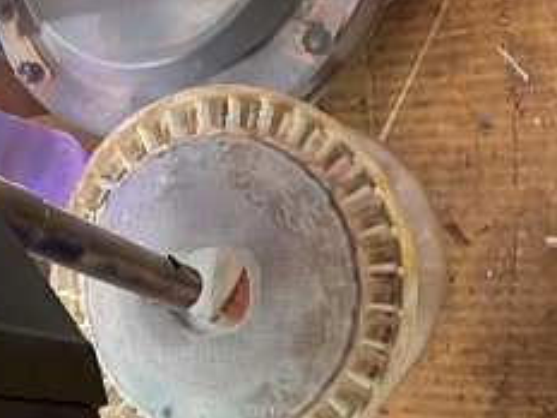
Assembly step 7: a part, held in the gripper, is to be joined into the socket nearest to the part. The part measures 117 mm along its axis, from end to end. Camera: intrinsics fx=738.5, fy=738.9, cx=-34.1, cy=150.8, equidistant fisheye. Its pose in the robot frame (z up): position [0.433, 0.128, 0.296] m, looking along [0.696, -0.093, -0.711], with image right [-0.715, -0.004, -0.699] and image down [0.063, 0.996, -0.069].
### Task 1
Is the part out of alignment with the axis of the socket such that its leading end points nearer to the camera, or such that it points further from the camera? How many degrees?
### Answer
Nearer, 5°
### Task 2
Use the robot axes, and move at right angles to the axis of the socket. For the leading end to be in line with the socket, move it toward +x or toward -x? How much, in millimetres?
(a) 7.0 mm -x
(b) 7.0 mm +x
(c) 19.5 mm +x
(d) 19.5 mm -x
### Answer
a
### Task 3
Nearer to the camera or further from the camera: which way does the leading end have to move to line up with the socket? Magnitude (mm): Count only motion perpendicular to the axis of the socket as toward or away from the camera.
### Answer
Nearer, 6.7 mm
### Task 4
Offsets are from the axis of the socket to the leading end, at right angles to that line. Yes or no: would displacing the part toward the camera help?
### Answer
Yes
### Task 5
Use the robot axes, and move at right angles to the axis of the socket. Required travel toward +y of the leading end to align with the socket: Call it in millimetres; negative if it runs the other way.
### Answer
0.8
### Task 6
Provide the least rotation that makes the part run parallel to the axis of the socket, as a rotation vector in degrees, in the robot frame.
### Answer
[-18, -9, 0]
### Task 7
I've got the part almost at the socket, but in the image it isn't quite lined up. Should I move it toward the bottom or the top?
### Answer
bottom
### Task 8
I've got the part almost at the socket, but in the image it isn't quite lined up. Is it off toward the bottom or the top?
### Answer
top
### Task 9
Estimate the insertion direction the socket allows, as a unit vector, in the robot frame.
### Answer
[0.00, 0.00, -1.00]
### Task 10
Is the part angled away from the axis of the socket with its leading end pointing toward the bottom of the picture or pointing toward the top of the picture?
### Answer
Down
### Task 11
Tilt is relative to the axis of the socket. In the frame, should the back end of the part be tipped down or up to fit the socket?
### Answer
down
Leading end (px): [185, 288]
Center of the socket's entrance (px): [210, 291]
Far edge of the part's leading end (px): [166, 292]
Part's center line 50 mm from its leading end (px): [76, 243]
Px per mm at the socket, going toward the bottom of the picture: 3.2
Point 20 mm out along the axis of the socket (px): [180, 297]
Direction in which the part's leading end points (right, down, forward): [0.77, 0.36, 0.53]
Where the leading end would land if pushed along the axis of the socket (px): [190, 287]
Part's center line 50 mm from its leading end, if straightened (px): [93, 304]
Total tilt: 20°
